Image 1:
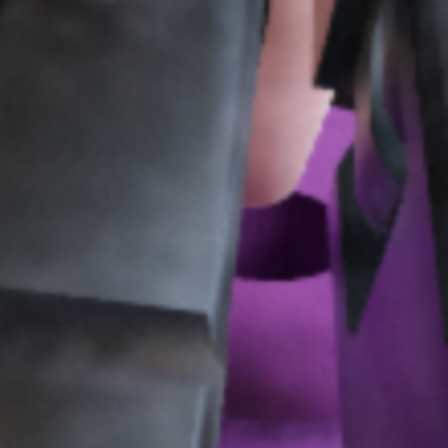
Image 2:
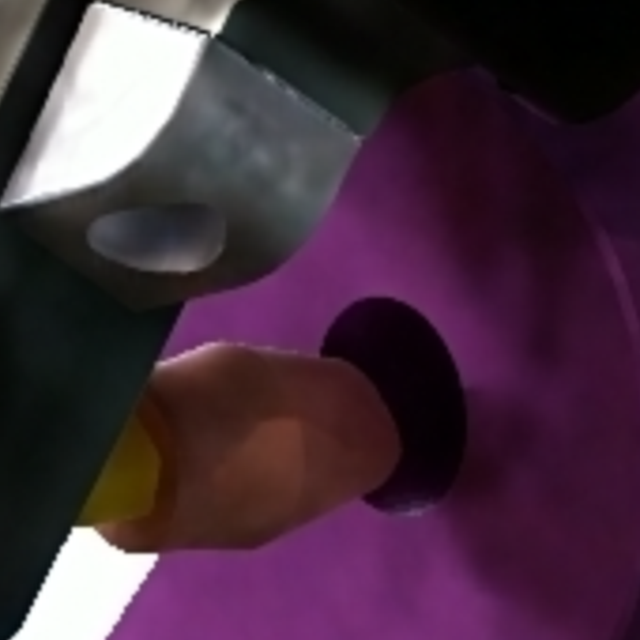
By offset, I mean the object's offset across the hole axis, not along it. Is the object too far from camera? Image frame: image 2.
No
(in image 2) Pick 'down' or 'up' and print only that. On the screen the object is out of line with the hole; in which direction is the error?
down
